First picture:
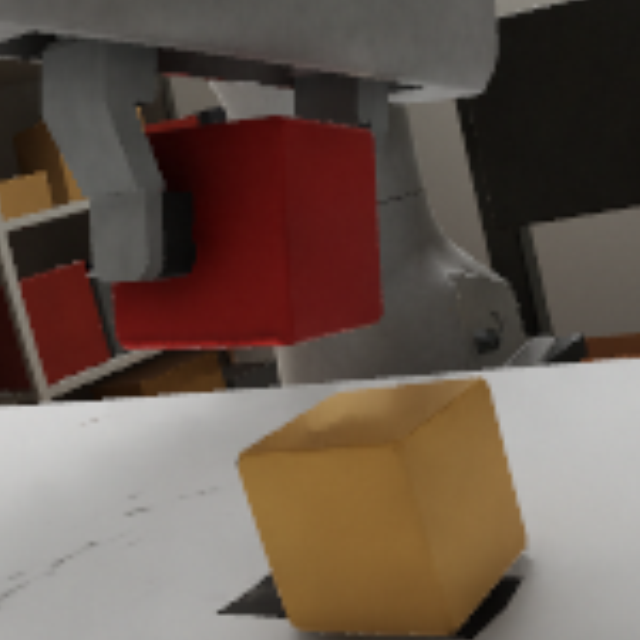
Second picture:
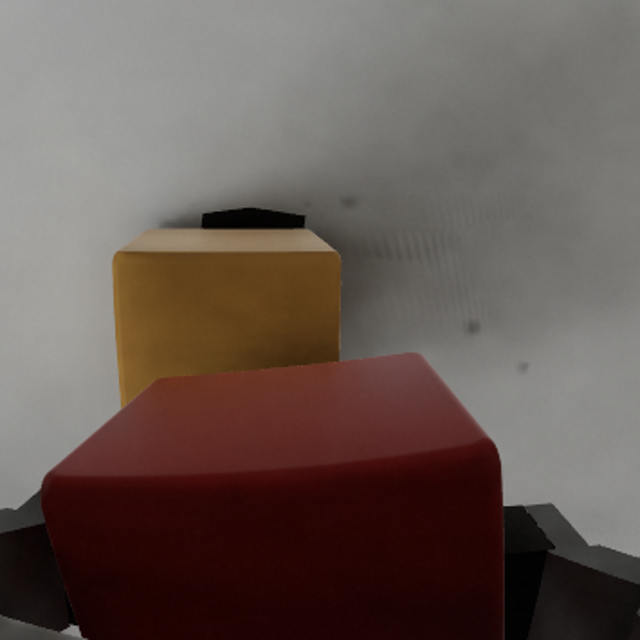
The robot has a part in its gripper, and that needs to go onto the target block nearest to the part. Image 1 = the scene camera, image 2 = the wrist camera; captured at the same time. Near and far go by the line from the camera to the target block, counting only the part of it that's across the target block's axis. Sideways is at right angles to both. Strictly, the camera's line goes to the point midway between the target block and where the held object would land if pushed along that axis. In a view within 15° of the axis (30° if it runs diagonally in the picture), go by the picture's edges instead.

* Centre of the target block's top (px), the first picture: [362, 413]
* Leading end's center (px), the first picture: [254, 336]
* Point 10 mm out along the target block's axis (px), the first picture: [351, 373]
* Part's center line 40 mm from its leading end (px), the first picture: [243, 162]
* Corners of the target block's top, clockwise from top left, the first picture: [229, 455], [335, 390], [489, 373], [397, 443]
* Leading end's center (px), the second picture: [303, 491]
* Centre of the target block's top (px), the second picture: [228, 365]
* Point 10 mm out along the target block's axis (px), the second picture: [228, 383]
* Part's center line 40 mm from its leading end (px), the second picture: [292, 629]
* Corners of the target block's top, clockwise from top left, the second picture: [110, 251], [343, 251], [338, 461], [125, 465]
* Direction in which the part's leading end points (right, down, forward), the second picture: [-0.01, 0.04, 1.00]
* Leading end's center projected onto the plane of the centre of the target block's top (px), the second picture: [288, 432]
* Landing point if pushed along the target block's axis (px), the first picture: [282, 436]

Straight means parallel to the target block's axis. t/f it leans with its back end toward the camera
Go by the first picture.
false

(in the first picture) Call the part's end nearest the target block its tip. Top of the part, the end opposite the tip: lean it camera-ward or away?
Camera-ward

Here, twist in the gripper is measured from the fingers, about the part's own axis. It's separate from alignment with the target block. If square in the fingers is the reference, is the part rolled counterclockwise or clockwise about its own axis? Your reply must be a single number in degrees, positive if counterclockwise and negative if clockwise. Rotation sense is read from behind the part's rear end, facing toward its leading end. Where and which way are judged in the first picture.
10

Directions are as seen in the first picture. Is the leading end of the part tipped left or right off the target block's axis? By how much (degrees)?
Left, 11 deg

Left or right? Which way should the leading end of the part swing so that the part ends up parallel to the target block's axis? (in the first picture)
Right

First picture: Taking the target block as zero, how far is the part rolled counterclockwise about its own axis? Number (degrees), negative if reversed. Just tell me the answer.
7

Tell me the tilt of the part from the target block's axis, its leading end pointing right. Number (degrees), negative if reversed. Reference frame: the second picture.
8

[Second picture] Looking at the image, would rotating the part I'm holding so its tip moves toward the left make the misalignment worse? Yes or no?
No

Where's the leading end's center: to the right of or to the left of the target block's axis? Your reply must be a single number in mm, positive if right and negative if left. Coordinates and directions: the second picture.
11

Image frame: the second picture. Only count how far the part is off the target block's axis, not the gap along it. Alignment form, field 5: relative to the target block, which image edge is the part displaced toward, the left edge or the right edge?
Right edge
